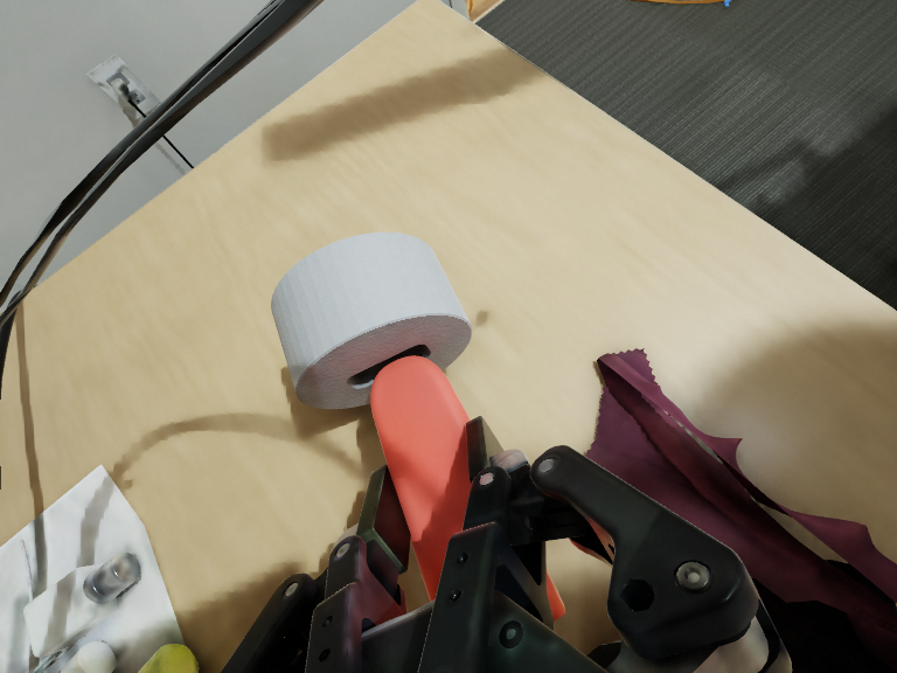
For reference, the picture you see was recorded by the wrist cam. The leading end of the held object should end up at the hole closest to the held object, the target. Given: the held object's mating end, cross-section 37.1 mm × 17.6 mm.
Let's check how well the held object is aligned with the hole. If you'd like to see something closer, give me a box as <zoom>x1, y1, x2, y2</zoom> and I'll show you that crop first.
<zoom>240, 310, 530, 600</zoom>
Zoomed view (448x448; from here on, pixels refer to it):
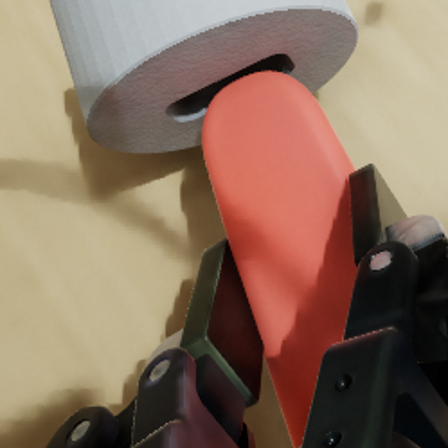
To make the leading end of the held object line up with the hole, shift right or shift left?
left
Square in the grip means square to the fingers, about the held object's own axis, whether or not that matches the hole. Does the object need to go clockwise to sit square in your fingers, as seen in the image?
No
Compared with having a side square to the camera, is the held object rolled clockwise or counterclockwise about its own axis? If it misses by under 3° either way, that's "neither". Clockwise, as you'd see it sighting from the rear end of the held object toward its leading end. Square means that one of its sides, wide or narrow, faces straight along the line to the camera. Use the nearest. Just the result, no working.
counterclockwise
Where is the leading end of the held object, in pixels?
(244, 84)
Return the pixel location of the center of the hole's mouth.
(231, 88)
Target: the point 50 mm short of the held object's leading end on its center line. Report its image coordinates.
(313, 249)
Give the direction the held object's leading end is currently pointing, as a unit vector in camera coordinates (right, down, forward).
[-0.40, -0.84, 0.38]
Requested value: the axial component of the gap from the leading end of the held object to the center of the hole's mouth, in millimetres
0 mm
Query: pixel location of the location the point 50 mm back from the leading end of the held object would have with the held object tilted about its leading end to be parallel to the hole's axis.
(312, 250)
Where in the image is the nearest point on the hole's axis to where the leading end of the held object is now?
(231, 90)
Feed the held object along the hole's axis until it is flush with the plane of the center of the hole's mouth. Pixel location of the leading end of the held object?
(244, 83)
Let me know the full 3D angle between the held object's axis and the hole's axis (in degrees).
1°
